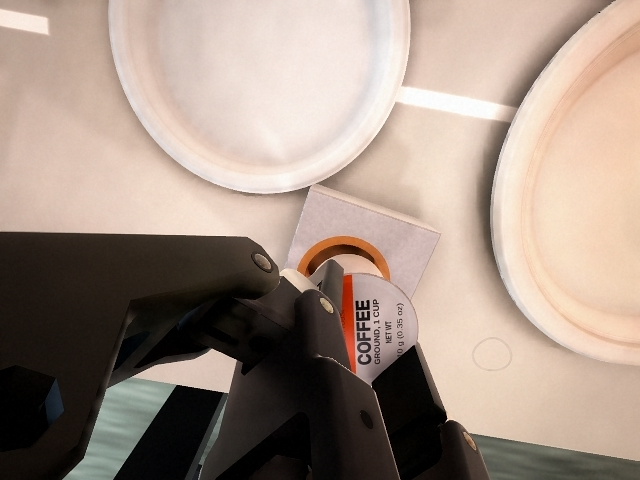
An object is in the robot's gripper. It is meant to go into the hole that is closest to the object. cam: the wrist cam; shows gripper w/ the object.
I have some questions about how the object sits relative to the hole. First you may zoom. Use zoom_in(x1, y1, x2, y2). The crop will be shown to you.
zoom_in(270, 190, 440, 360)
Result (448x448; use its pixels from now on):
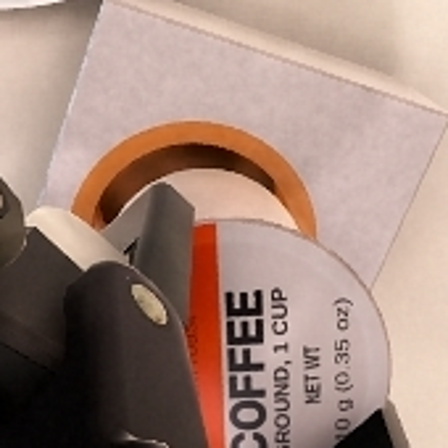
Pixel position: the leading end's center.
(202,263)
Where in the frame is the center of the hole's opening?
(191,241)
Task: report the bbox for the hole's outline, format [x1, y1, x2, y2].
[90, 143, 293, 332]
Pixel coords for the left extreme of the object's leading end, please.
(105,274)
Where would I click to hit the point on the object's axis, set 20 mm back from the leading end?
(211,304)
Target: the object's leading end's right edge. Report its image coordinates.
(301,251)
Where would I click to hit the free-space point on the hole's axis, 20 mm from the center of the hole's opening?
(196,284)
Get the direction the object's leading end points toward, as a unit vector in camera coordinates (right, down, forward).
[0.02, -0.19, 0.98]
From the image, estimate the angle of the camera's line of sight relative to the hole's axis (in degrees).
23.1
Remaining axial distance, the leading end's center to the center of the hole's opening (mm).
11 mm
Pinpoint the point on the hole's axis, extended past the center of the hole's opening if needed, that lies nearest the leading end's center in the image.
(193,263)
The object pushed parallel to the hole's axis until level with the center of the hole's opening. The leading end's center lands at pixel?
(199,240)
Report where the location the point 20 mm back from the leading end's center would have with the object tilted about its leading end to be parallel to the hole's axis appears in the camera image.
(209,312)
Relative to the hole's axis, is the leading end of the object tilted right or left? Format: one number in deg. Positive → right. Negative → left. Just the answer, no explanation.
-1.4
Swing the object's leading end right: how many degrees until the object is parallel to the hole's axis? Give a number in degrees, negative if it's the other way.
1.4
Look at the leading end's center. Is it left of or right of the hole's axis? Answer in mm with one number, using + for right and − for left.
2
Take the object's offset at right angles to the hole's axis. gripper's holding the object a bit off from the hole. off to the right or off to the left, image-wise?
to the right
